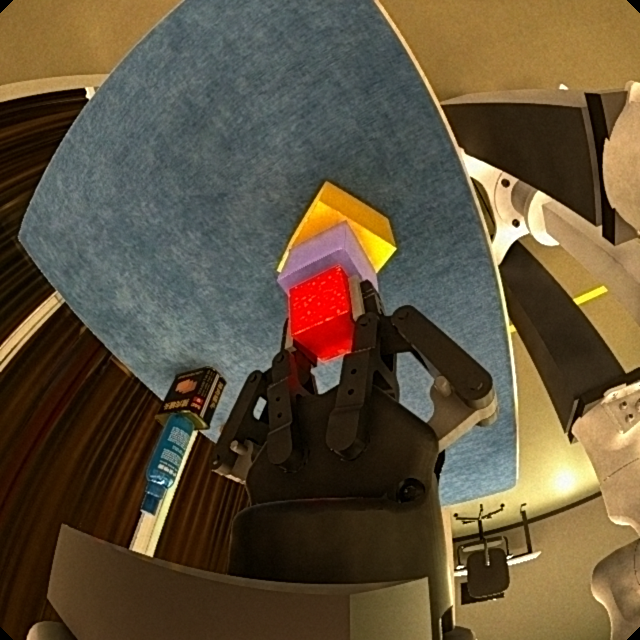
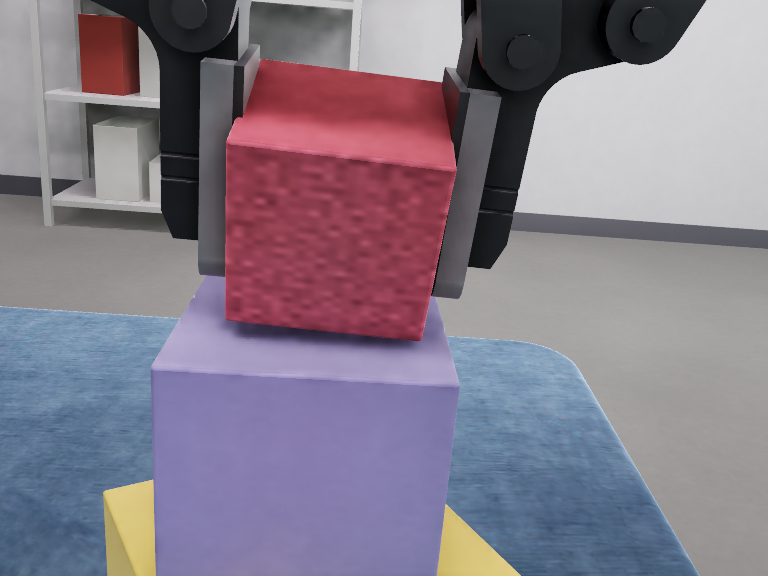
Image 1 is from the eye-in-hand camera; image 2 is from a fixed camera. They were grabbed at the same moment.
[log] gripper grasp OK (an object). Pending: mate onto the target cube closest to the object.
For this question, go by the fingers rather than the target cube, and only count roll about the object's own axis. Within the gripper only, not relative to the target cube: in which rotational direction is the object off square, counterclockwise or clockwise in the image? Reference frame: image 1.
Clockwise

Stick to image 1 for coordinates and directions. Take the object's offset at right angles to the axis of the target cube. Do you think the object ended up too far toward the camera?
Yes

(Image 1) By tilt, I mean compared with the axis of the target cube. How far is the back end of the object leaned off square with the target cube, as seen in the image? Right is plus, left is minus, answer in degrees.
12°

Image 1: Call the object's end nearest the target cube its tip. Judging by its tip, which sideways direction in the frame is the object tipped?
Left

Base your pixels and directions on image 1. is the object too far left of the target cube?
yes

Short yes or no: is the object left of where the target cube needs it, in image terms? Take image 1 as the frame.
Yes

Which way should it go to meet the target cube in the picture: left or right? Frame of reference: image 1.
Right

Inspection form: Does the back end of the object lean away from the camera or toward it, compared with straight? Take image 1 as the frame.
The back end leans 12° away from the camera.
